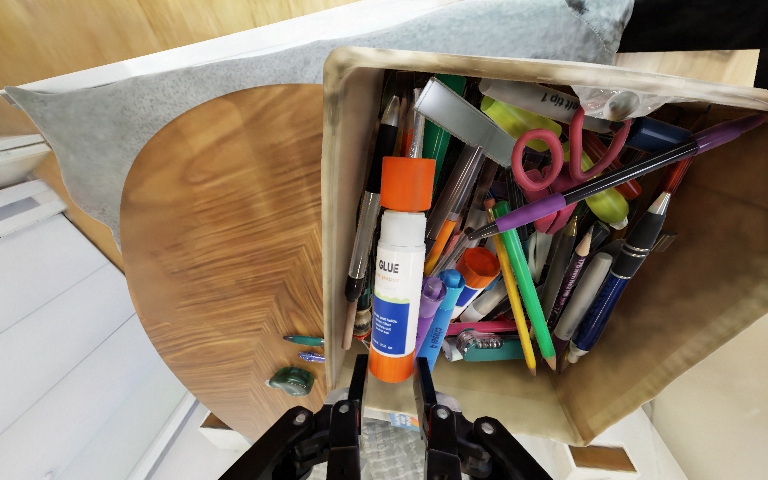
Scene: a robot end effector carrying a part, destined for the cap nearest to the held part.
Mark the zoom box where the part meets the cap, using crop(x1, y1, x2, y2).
crop(320, 160, 530, 370)
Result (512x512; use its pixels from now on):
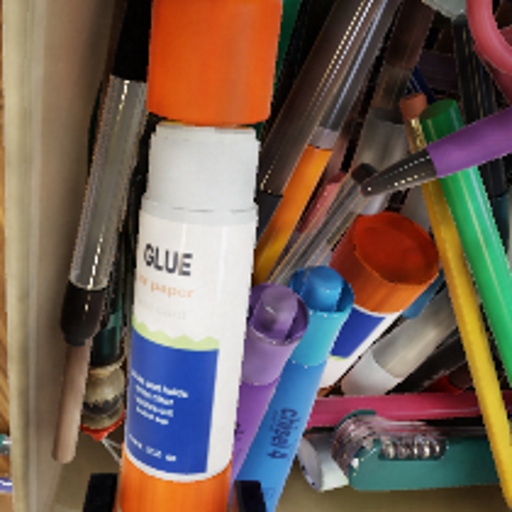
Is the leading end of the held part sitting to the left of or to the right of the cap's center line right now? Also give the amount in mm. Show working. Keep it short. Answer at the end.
Leading end at [206, 123], cap at [207, 112]
Gap along the axis ≈ 2.4 mm
Pushed straight in, it lands at [207, 113]
Its miss has a component of 0.1 px to the right
Scale that way ≈ 4.51 px/mm
Offset = 0.1 / 4.51 = 0.0 mm
Final answer: 0.0 mm
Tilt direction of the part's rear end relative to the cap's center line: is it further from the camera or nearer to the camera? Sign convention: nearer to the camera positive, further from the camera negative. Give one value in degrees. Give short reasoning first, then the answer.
Leading end at [206, 123]
50 mm back along its center line: [189, 337]
If it were straight, that would be at [189, 324]
The difference has a component of 14.2 px nearer to the camera
At about 2.08 px/mm, that's 14.2 / 2.08 = 6.8 mm
Its rear end leans asin(6.8 / 50) = 8° that way, so its leading end points further from the camera
Final answer: 8
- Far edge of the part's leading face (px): [206, 121]
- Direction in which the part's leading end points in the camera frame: [0.06, -0.98, -0.17]
